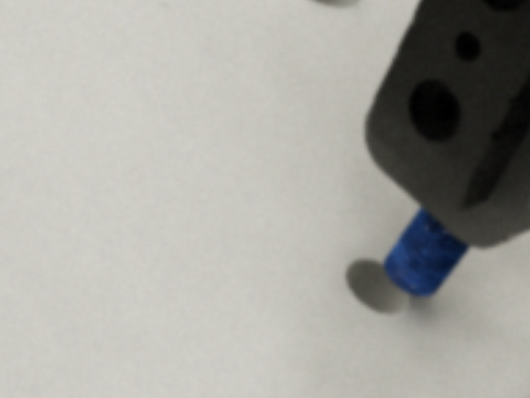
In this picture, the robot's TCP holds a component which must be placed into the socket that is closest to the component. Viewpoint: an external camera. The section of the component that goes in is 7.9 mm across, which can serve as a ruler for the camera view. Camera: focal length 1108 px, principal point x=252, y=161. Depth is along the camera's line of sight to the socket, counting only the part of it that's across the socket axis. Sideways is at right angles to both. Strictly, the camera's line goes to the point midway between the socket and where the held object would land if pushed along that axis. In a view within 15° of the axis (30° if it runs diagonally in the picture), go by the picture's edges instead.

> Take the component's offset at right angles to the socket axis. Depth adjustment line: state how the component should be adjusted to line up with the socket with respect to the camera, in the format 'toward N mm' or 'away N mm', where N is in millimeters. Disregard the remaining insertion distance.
toward 3 mm
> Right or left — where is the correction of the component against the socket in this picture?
Left
